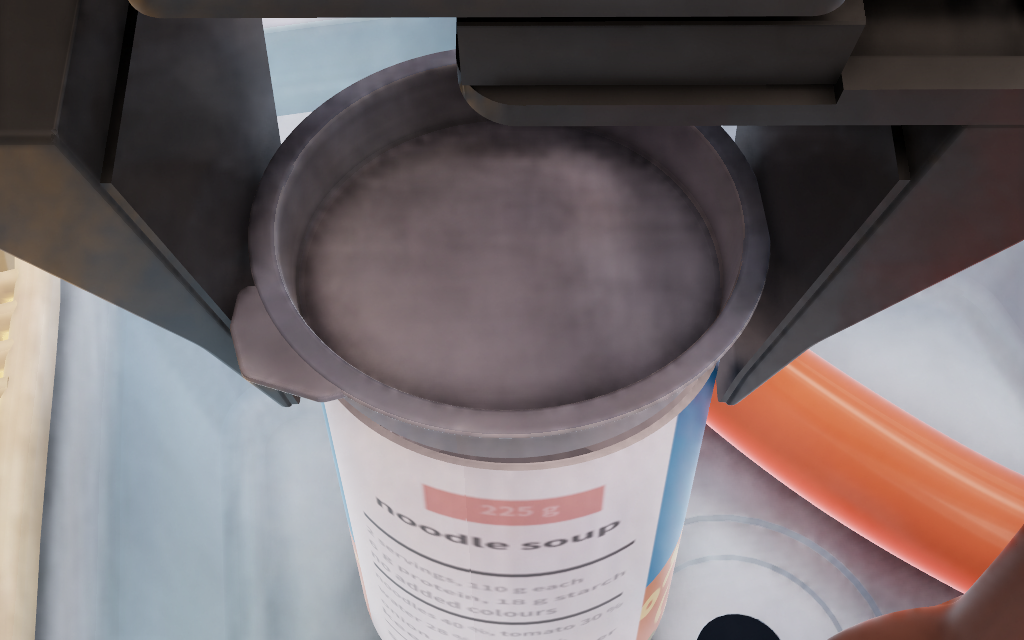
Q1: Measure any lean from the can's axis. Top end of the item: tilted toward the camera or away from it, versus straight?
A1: Toward

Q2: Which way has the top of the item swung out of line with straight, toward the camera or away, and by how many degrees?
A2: Toward the camera, 5°

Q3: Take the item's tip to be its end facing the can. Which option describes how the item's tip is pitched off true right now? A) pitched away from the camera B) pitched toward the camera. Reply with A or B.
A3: A

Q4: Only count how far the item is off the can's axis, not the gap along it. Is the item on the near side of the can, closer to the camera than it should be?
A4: Yes

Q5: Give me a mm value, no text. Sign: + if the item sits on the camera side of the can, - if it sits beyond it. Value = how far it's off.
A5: 5.1

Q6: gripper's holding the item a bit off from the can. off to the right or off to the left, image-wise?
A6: to the left

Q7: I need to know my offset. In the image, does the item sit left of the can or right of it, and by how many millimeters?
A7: Left of it, 0.8 mm

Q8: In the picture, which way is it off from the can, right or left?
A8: left
